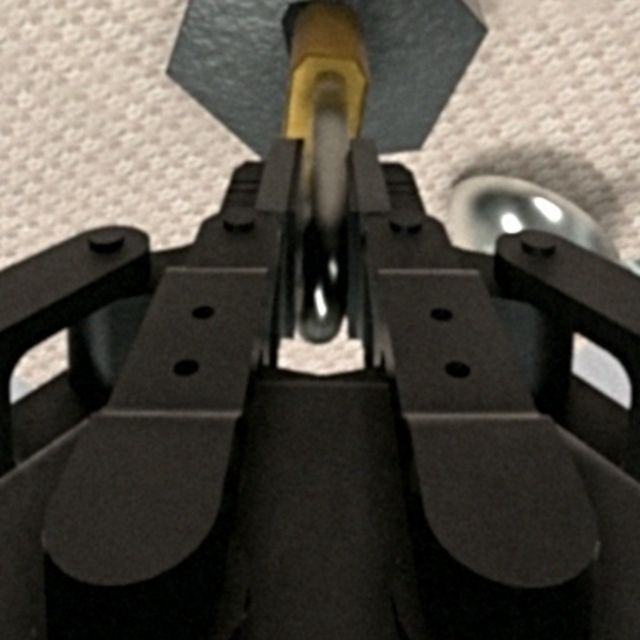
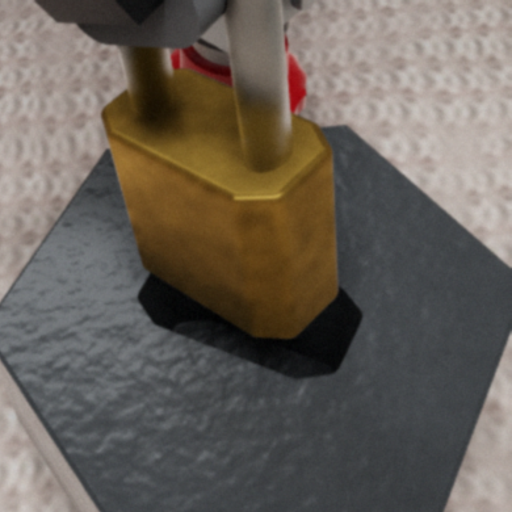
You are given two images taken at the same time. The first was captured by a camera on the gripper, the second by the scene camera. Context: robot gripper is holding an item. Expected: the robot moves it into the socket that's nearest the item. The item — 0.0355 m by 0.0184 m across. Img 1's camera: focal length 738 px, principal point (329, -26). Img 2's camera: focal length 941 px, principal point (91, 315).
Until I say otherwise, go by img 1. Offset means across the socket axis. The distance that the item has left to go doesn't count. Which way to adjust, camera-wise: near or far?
Far.
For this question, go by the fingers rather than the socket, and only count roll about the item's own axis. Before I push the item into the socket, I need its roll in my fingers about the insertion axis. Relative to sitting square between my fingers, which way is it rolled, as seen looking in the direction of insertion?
Clockwise
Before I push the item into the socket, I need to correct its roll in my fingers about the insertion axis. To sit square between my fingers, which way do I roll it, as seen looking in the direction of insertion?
Counterclockwise
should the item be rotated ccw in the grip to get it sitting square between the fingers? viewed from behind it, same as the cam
yes
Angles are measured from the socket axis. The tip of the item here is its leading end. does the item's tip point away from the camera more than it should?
yes
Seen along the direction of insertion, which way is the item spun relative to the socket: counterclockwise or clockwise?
It's spun clockwise.
